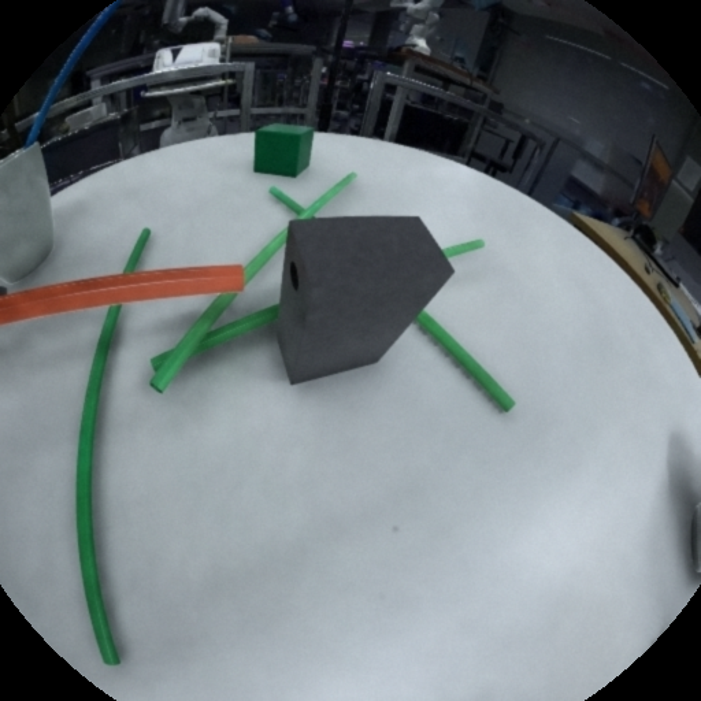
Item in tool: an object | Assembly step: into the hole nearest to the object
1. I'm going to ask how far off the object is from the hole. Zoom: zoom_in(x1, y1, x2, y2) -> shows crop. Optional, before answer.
zoom_in(130, 170, 360, 400)
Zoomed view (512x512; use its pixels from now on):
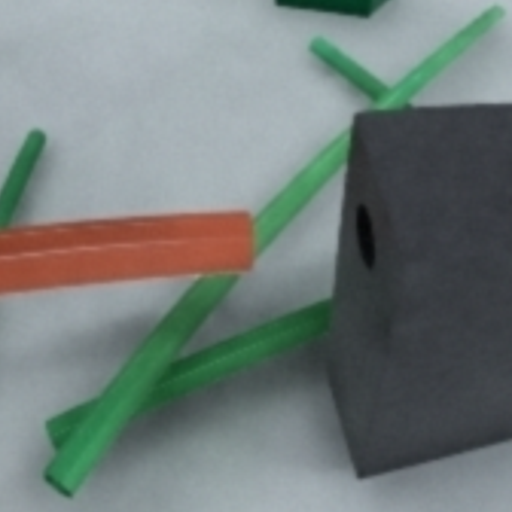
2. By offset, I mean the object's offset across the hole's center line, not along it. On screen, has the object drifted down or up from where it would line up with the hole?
Up
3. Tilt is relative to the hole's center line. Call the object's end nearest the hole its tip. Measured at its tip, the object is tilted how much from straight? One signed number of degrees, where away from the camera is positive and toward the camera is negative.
+10°
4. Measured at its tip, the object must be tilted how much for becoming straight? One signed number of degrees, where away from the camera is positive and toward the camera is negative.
-10°
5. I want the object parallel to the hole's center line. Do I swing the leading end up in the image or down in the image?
up
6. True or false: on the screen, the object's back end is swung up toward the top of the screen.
True
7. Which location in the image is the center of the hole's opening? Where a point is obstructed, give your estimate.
x=365, y=236
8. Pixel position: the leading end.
x=247, y=241
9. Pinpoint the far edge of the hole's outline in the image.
x=357, y=237
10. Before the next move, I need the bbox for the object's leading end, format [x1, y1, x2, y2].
[241, 210, 254, 272]
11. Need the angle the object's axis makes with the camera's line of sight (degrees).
77°
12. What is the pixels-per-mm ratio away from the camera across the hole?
1.9
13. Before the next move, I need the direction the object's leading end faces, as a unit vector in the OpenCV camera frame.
[0.83, -0.13, 0.54]
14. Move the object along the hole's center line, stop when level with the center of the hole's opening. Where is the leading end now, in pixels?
x=358, y=223
